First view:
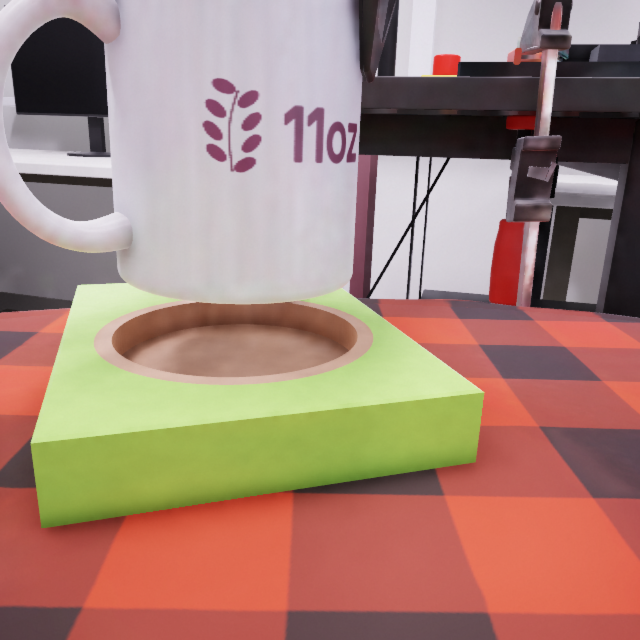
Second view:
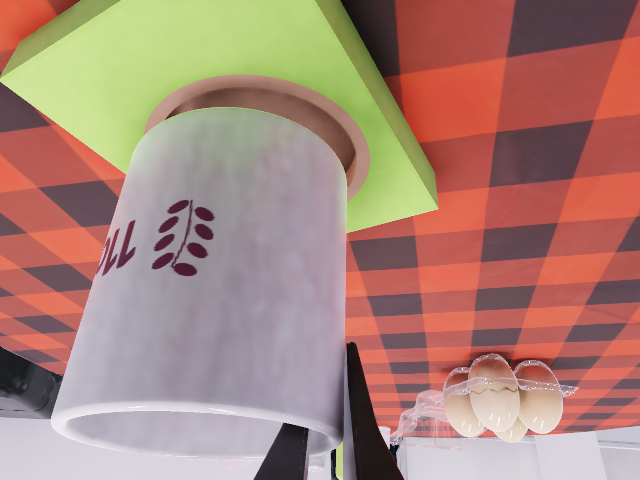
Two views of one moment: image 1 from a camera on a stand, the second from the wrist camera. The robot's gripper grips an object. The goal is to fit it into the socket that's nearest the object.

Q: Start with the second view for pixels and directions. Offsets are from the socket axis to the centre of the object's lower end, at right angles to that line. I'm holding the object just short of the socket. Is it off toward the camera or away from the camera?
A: It's off toward the camera.

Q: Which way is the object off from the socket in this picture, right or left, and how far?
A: Left, 5.5 mm

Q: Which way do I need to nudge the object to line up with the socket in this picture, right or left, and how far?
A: Right, 5.5 mm

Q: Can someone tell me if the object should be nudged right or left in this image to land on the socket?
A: It should be nudged right.
